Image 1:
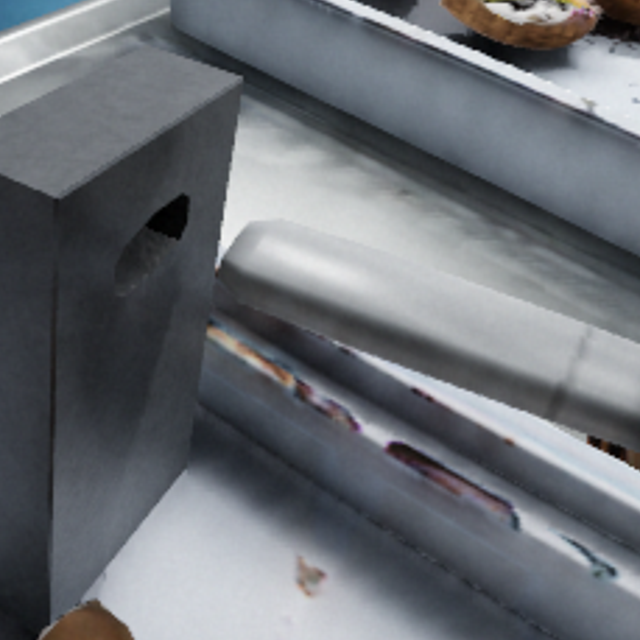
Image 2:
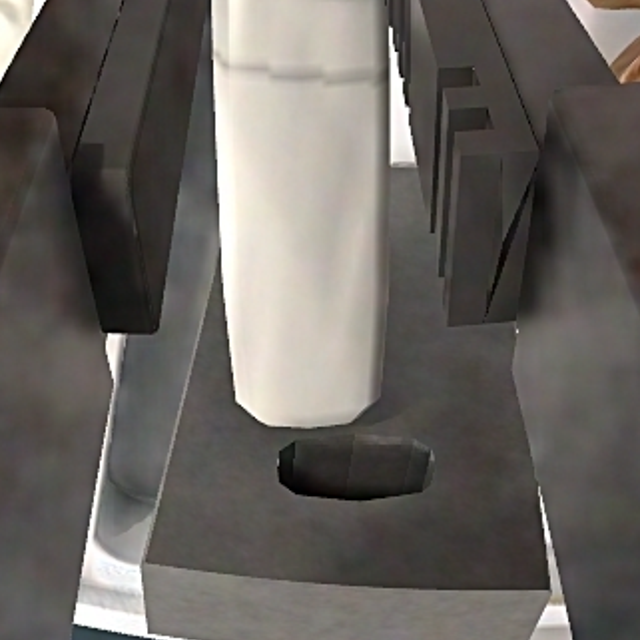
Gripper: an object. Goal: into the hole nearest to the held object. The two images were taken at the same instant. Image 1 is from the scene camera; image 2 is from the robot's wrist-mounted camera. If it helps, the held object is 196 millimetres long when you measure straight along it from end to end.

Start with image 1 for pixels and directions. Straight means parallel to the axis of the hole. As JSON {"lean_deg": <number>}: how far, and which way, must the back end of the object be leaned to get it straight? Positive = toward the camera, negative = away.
{"lean_deg": 3}
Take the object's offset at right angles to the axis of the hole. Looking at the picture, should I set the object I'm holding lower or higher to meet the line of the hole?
lower
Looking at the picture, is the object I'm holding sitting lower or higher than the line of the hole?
higher
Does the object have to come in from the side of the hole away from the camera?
Yes
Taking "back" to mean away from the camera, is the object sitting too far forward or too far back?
too far back
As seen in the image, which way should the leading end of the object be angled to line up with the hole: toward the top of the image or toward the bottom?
top
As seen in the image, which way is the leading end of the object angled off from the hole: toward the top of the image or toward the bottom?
bottom
